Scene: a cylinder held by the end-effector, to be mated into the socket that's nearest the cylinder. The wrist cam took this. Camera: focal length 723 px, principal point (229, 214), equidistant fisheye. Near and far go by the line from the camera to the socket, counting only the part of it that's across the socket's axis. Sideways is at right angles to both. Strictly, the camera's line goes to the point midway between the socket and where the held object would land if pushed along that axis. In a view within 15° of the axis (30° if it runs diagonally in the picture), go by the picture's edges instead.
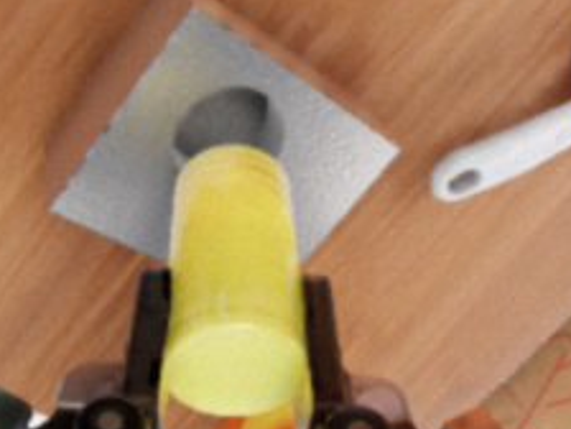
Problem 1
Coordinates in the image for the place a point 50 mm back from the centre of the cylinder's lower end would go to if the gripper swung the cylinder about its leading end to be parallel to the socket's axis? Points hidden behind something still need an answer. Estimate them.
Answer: (296, 320)

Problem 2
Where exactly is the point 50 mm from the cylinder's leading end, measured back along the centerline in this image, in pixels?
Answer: (234, 337)

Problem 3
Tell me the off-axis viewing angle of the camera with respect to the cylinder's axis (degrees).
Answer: 37°

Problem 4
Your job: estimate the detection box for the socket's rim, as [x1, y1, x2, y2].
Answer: [173, 86, 285, 189]

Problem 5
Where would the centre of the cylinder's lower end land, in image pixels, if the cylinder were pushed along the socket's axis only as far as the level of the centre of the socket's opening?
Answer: (216, 158)

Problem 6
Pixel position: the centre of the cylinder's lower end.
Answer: (232, 191)

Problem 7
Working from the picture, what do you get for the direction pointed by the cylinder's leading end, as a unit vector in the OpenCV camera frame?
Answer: [0.00, -0.62, 0.78]

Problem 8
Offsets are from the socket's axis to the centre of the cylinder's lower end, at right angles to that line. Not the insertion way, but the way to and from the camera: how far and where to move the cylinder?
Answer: 3.5 mm closer to the camera

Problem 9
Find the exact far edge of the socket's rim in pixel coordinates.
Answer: (251, 181)

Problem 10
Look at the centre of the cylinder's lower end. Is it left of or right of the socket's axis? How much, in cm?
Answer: Left, 0.58 cm

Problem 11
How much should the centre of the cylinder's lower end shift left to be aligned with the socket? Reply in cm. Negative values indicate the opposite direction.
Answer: -0.58

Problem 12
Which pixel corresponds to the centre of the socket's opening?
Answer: (230, 139)
